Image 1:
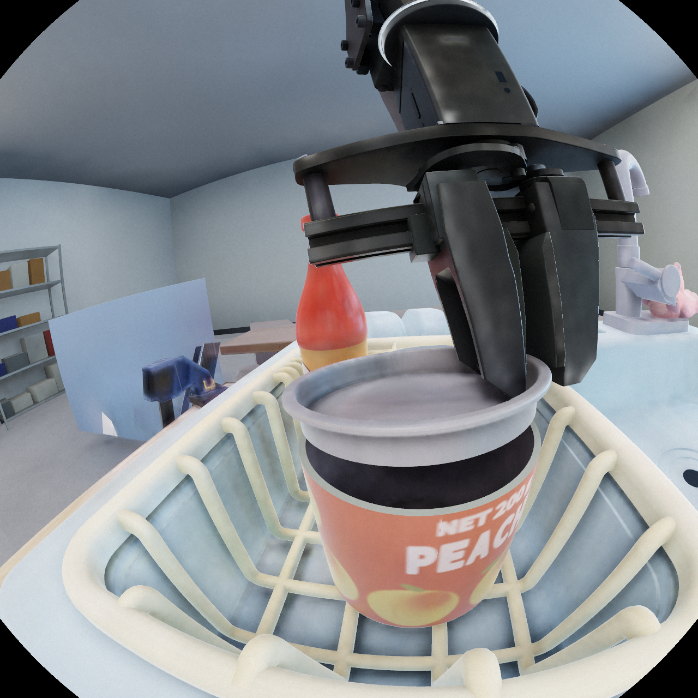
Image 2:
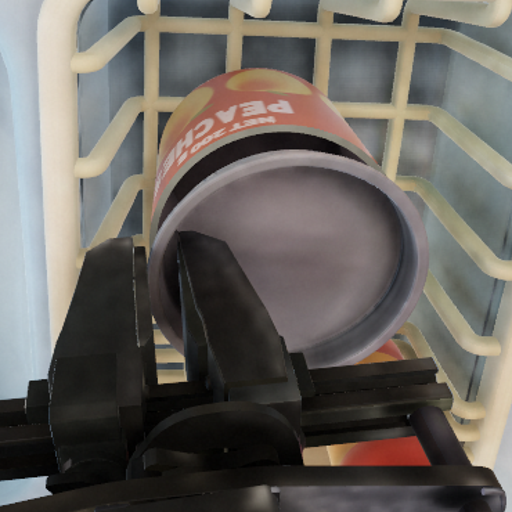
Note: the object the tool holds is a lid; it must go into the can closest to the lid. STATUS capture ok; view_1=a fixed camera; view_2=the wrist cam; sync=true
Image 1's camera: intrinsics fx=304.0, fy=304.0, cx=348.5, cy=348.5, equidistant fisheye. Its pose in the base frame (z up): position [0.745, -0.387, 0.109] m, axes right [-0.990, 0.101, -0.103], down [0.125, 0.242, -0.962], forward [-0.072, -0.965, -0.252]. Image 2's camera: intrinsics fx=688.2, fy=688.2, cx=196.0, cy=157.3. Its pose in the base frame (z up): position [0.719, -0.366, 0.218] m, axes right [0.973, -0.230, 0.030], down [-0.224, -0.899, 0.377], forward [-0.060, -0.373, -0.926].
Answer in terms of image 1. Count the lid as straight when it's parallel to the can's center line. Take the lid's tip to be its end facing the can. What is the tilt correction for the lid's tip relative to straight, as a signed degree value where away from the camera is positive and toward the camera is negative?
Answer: +5.6°

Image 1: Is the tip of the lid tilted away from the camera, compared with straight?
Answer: No

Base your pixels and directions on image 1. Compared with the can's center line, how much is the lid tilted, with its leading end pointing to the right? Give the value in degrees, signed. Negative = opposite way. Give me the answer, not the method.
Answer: 2.8

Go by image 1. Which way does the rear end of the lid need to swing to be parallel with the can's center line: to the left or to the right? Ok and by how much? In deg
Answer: right, 2.8°
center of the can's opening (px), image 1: (419, 428)
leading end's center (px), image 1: (417, 404)
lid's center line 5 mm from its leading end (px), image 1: (416, 386)
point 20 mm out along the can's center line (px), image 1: (418, 355)
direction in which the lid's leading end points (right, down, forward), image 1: [0.13, 0.98, 0.15]
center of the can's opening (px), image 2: (276, 244)
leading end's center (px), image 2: (282, 258)
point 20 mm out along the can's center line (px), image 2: (288, 288)
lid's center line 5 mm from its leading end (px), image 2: (286, 271)
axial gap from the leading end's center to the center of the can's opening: 6.9 mm
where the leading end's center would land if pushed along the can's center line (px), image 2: (278, 244)
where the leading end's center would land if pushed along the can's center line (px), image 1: (418, 428)
